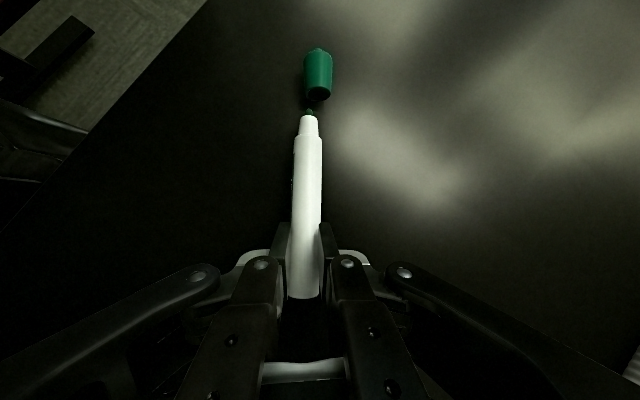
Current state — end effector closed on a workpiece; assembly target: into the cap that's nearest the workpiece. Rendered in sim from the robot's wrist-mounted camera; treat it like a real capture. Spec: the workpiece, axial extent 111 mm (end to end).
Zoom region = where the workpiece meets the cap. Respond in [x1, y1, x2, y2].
[260, 60, 390, 190]
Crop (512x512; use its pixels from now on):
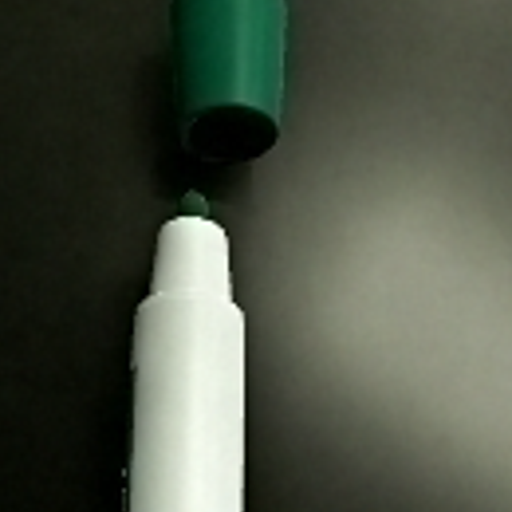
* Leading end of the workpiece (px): [193, 197]
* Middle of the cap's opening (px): [228, 136]
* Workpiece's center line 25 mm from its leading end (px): [188, 340]
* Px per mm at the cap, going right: 6.1
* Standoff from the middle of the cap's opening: 10.3 mm
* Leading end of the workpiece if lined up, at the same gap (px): [226, 197]
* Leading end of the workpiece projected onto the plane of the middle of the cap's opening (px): [195, 136]
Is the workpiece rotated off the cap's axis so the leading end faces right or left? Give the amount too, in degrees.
0.3° right
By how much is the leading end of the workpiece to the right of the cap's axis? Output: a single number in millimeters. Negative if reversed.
-5.4
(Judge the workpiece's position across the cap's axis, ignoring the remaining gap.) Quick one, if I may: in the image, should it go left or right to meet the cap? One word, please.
right
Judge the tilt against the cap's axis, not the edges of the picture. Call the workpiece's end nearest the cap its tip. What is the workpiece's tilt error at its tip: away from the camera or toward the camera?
The tip is off by 6.1° away from the camera.
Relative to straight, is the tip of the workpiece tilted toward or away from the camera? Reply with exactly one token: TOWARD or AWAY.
AWAY
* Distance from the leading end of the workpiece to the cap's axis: 5.4 mm
